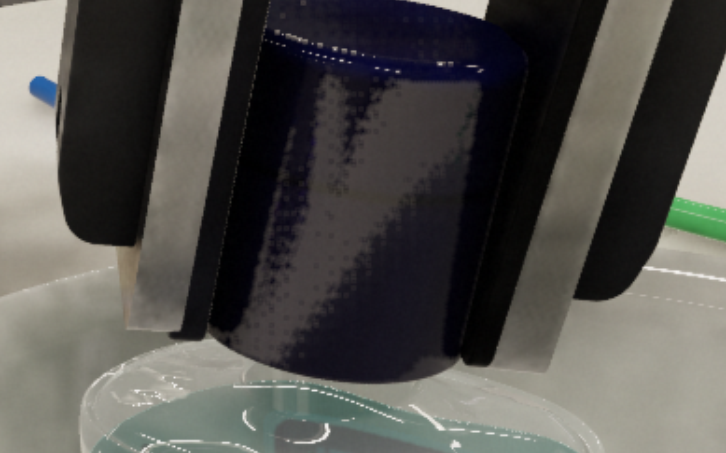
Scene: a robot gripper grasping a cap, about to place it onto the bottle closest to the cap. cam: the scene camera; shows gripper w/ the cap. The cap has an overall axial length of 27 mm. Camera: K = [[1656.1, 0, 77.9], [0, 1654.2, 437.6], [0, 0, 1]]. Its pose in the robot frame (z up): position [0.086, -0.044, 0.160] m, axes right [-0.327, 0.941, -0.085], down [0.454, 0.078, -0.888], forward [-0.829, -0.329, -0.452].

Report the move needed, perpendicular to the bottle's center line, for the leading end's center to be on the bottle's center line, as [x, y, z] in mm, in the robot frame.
[0.5, 0.0, 0.0]
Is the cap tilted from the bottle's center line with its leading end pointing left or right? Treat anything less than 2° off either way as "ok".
Left
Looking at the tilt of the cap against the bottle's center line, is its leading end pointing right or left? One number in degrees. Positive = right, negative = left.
-11
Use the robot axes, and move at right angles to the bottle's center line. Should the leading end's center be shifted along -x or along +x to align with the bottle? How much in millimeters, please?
+x, 0.5 mm
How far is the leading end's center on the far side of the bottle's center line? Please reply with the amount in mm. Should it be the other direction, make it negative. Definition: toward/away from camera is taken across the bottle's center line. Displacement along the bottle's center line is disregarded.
0.5
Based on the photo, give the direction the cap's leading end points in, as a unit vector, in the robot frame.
[0.05, -0.18, -0.98]
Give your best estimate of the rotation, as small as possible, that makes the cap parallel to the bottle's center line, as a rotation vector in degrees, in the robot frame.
[10, 3, 0]
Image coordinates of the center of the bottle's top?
[326, 378]
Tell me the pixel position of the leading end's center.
[327, 326]
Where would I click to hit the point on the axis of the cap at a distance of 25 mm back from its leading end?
[380, 44]
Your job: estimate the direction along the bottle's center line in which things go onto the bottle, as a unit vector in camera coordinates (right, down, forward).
[0.08, 0.89, 0.45]
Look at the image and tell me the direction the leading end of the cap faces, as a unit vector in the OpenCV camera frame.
[-0.10, 0.88, 0.46]
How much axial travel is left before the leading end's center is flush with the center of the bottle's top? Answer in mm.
4.9 mm
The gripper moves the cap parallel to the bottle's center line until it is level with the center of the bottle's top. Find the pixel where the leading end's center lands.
[327, 376]
